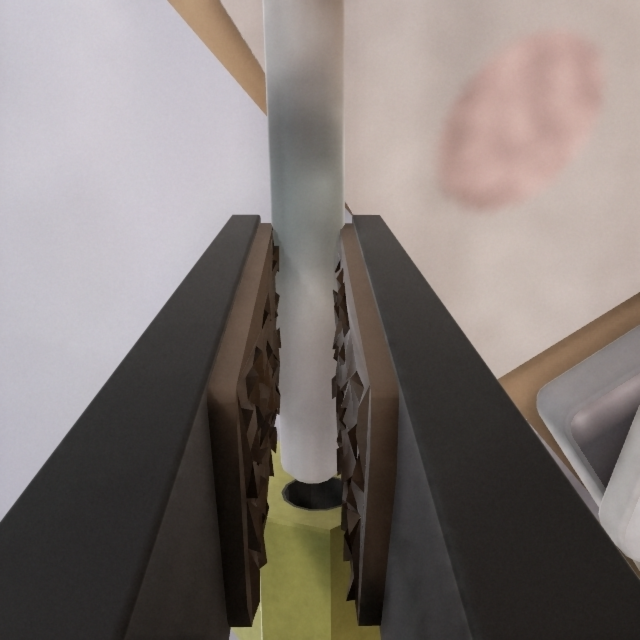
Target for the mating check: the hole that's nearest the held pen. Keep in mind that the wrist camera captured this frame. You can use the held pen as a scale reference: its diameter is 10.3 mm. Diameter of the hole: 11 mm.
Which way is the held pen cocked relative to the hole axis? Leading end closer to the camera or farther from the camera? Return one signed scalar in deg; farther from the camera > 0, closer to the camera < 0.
7

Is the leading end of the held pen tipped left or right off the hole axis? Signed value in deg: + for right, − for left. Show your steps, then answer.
Leading end at (313, 472)
50 mm back along its center line: (306, 147)
If it were straight, that would be at (308, 150)
The difference has a component of 1.9 px left
At about 7.17 px/mm, that's 1.9 / 7.17 = 0.3 mm
Its tail end leans asin(0.3 / 50) = 0° that way
Final answer: 0

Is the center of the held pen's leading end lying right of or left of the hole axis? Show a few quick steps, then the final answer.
Leading end at (313, 472), hole at (318, 491)
Gap along the axis ≈ 3.5 mm
Pushed straight in, it lands at (313, 492)
Its miss has a component of 4.7 px left
Scale that way ≈ 6.15 px/mm
Offset = 4.7 / 6.15 = 0.8 mm
Final answer: Left

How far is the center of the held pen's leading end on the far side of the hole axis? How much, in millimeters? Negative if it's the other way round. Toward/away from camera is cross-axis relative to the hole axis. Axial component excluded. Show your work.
Leading end at (313, 472), hole at (318, 491)
Gap along the axis ≈ 3.5 mm
Pushed straight in, it lands at (313, 492)
Its miss has a component of 0.4 px closer to the camera
Scale that way ≈ 3.02 px/mm
Offset = 0.4 / 3.02 = 0.1 mm
Final answer: -0.1
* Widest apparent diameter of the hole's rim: 66 px
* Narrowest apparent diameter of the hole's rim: 32 px
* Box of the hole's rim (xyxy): [285, 476, 351, 509]
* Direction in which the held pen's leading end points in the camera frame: [0.01, 0.96, 0.29]
